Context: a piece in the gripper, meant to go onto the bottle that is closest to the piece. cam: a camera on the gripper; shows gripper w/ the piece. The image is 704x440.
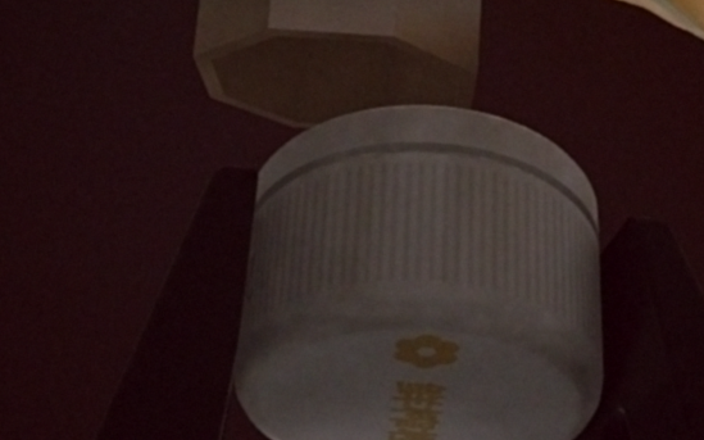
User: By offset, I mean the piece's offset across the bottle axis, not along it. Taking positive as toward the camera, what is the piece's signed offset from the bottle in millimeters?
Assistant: -5.4 mm
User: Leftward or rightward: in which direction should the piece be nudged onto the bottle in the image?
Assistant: Leftward
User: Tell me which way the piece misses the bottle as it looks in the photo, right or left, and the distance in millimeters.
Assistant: Right, 8.5 millimeters
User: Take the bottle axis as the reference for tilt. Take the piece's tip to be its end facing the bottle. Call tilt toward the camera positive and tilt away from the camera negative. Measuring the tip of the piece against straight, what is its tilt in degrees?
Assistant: -20.7°
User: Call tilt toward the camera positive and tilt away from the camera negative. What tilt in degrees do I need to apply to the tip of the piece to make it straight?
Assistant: +20.7°
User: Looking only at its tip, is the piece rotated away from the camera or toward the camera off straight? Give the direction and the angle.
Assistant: Away from the camera, 20.7°
